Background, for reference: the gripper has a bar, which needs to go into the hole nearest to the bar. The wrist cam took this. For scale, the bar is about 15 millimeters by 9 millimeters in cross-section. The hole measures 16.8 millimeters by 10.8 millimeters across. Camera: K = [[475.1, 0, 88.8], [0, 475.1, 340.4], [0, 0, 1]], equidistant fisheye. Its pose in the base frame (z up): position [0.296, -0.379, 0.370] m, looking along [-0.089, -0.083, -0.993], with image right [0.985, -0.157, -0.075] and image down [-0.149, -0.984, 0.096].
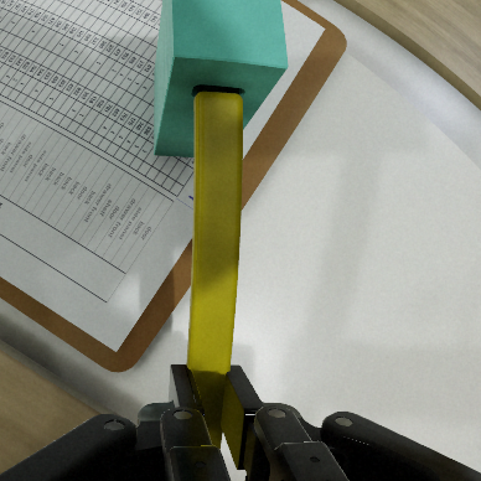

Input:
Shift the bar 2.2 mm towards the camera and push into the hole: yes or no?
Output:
No. That move goes the wrong way. Swing the bar's rear end 14° towards the camera, pivoting on its leading end. Move the bar 2.2 mm away from the camera. Then slide it straight in.

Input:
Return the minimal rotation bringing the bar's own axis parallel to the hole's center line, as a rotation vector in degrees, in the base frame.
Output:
[-14, 3, -2]

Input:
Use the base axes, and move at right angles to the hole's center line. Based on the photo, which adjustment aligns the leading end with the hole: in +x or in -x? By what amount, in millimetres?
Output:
0.4 mm +x

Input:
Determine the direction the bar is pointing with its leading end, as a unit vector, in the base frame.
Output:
[0.16, 0.96, 0.24]

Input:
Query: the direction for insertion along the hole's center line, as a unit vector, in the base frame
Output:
[0.19, 0.98, 0.00]

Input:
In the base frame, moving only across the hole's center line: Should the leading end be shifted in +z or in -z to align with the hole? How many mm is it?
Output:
2.1 mm -z
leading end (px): (218,93)
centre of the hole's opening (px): (218,93)
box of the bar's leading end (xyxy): [194, 90, 241, 96]
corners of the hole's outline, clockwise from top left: (194,83), (247,88), (239,101), (190,97)
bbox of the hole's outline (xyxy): [190, 83, 247, 101]
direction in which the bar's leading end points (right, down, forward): [-0.01, -0.94, -0.34]
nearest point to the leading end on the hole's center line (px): (218,96)
